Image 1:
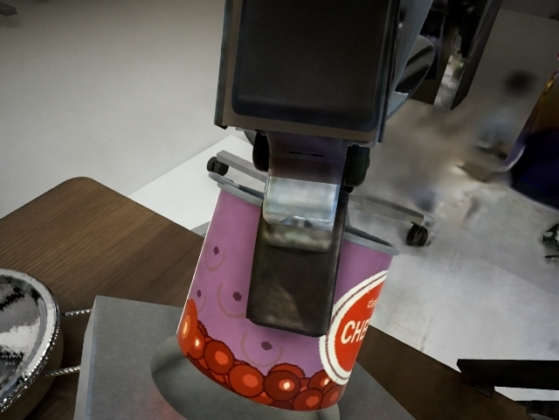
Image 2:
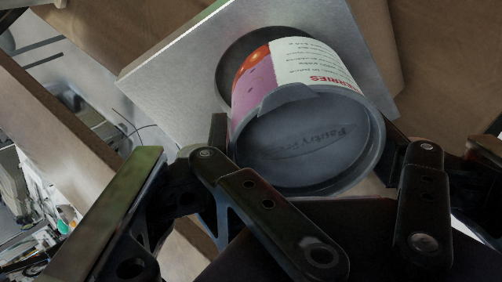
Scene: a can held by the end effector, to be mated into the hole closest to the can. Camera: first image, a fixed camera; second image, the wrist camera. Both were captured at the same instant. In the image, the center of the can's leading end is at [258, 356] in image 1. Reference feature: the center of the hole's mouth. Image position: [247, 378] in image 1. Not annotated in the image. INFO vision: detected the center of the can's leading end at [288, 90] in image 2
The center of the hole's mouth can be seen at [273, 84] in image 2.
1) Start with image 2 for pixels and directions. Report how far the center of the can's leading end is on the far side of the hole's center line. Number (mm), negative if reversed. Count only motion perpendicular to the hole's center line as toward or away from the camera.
3
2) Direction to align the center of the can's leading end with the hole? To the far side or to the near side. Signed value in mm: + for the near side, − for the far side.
3
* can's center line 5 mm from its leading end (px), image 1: [263, 343]
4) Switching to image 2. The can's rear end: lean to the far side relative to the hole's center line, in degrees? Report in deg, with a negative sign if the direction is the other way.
3
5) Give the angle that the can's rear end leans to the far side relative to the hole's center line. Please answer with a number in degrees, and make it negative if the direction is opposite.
3
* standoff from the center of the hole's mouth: 5 mm
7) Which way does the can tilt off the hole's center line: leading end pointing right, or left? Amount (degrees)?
left, 1°
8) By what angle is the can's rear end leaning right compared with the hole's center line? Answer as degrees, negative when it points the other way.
1
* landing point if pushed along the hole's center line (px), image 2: [287, 85]
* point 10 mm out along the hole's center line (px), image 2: [274, 93]
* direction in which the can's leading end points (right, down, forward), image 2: [-0.06, -0.65, 0.76]
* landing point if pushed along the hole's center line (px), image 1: [254, 369]
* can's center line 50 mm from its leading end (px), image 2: [305, 151]
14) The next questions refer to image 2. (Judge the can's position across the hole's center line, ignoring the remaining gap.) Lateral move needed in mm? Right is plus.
-7 mm
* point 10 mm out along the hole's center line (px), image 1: [256, 351]
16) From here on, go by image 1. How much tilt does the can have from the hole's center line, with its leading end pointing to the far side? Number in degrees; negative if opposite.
-1
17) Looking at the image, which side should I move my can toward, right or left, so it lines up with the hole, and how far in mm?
Left, 1 mm
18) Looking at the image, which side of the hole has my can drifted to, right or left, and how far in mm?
Right, 1 mm
